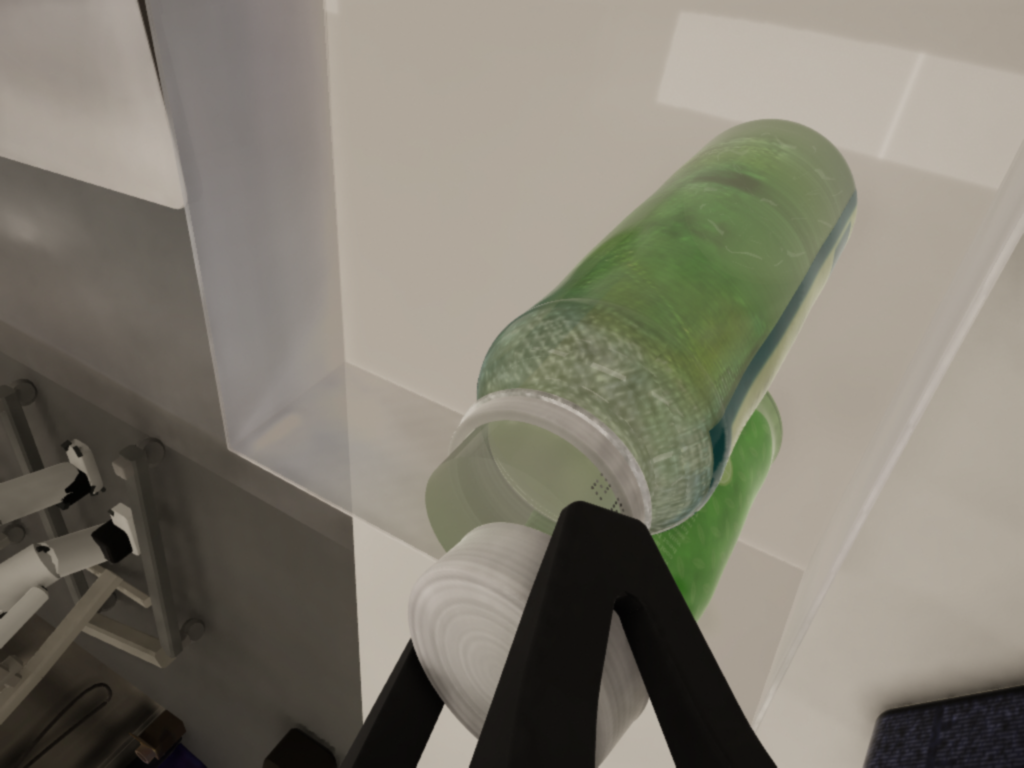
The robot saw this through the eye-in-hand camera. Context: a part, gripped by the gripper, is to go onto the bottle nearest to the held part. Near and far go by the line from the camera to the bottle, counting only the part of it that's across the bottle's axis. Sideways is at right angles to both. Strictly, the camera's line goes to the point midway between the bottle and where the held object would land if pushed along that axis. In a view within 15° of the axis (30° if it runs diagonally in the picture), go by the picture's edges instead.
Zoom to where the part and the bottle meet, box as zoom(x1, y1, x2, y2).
zoom(300, 168, 900, 768)
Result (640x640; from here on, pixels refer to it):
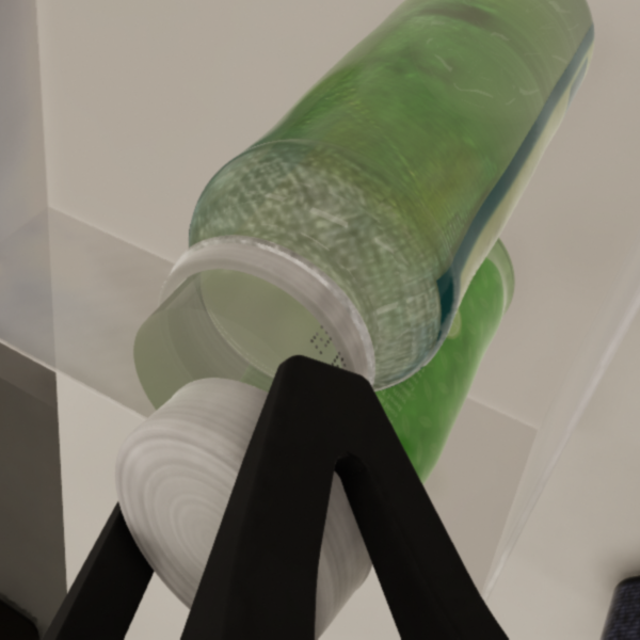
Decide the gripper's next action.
Tilt the part's back end 8.9 deg to the right and 2.3 deg further from the camera, pivoting on its leading end. Shift the part 14 mm to the left and 2 mm nearer to the camera. Then push it straight on.
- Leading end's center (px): (260, 490)
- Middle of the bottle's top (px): (219, 394)
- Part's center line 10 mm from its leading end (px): (221, 530)
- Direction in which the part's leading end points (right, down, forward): [0.61, -0.38, 0.70]
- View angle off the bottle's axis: 54.0 deg
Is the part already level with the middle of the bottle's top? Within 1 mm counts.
No
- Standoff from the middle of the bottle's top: 8 mm
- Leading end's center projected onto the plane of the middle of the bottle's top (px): (283, 454)
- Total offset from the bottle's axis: 14 mm
